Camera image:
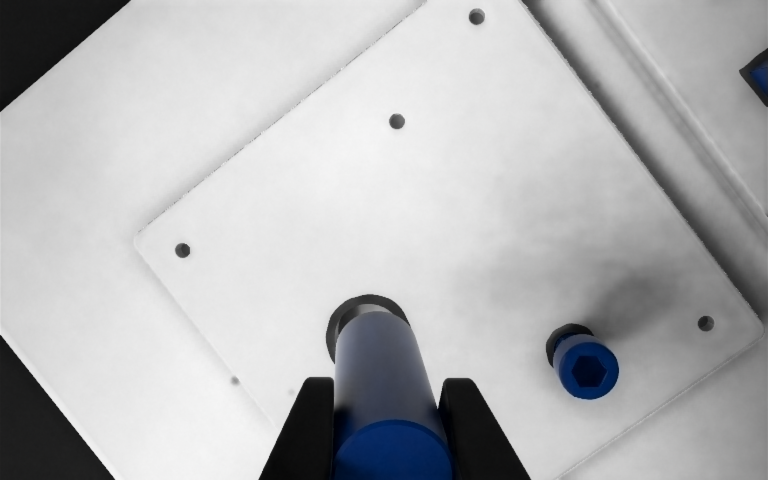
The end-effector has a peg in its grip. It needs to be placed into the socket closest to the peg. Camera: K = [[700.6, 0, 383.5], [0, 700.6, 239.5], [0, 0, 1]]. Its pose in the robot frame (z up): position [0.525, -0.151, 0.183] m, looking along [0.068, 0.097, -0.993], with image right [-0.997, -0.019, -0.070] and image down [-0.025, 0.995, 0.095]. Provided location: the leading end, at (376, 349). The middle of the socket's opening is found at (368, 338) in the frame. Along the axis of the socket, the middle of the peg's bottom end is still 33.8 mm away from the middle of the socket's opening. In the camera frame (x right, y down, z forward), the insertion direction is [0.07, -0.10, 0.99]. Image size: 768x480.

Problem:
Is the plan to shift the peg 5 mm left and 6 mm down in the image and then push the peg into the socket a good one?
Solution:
No. Tilt the peg's tail end 7 degrees left and 5 degrees up in the image, pivoting on its leading end. Then make that move, and guide it straight in.
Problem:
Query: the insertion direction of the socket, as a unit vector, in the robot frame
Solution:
[0.00, 0.00, -1.00]
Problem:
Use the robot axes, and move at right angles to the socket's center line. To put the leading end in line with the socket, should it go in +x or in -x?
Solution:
+x
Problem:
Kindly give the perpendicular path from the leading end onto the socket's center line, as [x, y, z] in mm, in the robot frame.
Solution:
[4.6, 5.9, 0.0]
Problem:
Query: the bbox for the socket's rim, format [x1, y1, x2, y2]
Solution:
[334, 304, 403, 372]
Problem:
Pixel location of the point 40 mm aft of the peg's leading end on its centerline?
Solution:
(389, 445)
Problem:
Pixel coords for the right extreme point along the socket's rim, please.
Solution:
(403, 338)
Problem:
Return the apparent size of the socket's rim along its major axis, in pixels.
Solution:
70 px
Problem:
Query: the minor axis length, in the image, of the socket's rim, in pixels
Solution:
68 px
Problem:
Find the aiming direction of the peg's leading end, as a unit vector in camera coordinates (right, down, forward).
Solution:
[-0.05, -0.18, 0.98]
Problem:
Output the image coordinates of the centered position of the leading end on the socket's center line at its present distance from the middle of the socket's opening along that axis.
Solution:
(353, 378)
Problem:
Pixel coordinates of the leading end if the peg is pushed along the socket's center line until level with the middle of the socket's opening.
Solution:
(387, 315)
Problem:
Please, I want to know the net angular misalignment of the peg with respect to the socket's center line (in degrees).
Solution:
9 degrees
